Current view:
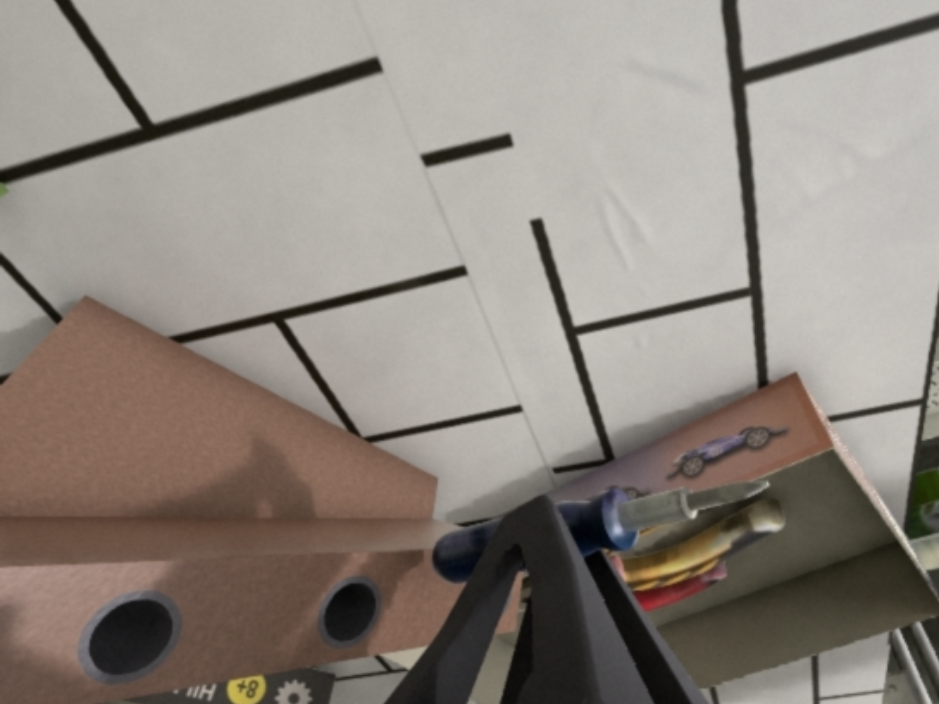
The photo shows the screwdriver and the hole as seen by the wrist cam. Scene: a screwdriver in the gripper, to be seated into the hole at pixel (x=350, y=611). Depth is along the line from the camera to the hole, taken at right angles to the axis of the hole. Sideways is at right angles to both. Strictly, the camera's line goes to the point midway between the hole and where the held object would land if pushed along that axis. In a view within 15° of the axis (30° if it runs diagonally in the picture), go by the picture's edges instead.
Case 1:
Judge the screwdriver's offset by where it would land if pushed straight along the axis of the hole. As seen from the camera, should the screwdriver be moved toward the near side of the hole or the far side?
near

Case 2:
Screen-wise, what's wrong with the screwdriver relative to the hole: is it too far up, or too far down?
It's too far up on the screen.

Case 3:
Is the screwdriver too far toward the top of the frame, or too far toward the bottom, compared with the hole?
Too far toward the top

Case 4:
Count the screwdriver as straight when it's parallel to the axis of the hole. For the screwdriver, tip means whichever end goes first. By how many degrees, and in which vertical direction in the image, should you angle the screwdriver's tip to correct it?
19° up

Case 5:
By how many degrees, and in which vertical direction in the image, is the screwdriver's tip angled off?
19° down
